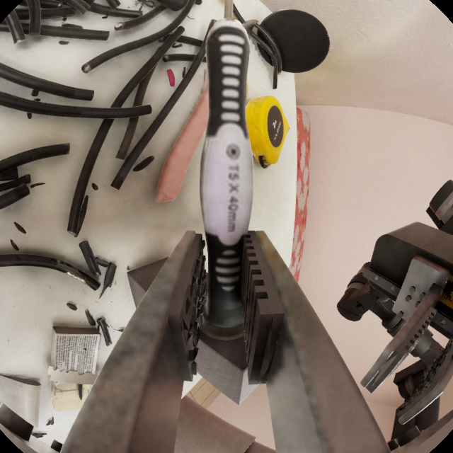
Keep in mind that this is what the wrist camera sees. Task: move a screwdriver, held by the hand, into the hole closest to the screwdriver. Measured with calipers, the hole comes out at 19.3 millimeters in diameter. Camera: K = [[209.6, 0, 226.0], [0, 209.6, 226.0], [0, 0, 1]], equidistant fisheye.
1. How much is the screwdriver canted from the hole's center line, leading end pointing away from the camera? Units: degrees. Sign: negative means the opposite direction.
-1
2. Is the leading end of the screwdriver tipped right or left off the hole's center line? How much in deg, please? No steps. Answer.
0°
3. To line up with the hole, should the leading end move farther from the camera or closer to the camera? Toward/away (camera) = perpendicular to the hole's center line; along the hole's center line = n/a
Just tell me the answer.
Farther
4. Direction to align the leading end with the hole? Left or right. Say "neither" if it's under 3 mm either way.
neither
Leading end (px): (225, 313)
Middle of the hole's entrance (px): (225, 319)
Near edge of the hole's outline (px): (225, 336)
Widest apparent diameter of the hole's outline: 48 px
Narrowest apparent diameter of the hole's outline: 32 px
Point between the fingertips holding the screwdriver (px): (224, 263)
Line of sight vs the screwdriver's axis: 49°
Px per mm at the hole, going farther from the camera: 1.7
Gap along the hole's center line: 5 mm
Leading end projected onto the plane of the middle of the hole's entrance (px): (225, 323)
